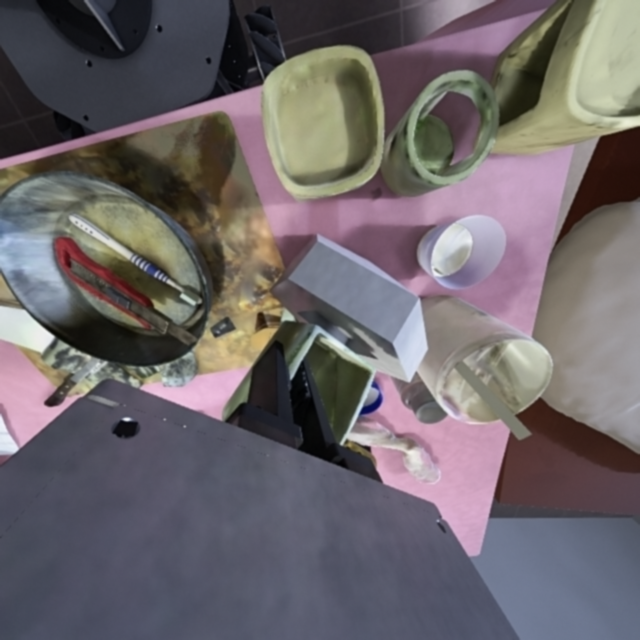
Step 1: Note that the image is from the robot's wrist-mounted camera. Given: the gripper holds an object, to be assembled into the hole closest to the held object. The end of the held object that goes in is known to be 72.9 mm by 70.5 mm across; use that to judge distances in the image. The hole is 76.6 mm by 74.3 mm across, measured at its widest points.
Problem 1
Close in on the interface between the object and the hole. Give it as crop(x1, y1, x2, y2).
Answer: crop(270, 220, 510, 460)
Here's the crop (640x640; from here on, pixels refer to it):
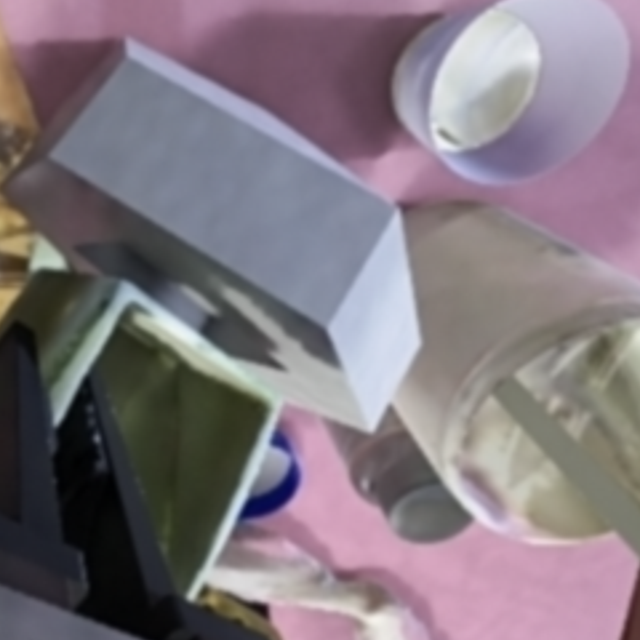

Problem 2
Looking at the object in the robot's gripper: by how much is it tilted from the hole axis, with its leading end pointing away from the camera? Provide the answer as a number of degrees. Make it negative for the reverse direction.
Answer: 0

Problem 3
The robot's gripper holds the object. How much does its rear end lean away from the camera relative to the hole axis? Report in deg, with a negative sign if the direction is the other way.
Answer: 0

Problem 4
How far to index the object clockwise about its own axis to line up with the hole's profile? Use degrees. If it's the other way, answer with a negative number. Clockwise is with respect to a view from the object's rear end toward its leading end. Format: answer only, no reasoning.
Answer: -6

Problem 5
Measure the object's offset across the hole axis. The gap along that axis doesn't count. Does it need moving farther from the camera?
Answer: Yes.

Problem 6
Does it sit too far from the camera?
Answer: No.

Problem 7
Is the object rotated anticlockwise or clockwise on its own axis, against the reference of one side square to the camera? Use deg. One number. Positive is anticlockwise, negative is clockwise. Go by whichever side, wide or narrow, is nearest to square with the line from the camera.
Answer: -31

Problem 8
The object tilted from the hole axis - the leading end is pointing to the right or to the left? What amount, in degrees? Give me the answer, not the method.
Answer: left, 4 degrees

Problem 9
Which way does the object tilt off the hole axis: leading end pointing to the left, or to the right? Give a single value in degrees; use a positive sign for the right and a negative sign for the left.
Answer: -4

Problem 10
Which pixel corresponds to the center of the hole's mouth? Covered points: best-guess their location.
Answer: (169, 303)

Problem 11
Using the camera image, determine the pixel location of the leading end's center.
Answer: (153, 325)

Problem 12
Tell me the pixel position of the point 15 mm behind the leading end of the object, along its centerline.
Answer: (130, 365)

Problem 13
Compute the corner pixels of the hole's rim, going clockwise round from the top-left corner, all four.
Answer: (66, 244), (134, 239), (296, 377), (192, 345)

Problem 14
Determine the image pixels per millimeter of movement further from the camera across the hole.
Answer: 0.5

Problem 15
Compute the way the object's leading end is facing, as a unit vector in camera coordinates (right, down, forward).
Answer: [0.51, -0.83, 0.22]

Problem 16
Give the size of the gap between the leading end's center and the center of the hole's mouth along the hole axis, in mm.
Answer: 15.3 mm

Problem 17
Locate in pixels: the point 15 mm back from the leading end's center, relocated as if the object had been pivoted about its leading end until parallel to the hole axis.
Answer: (127, 364)

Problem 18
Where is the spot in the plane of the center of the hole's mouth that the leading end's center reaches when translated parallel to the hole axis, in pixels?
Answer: (179, 288)

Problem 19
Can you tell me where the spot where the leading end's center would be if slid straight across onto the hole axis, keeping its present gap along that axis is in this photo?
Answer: (147, 336)
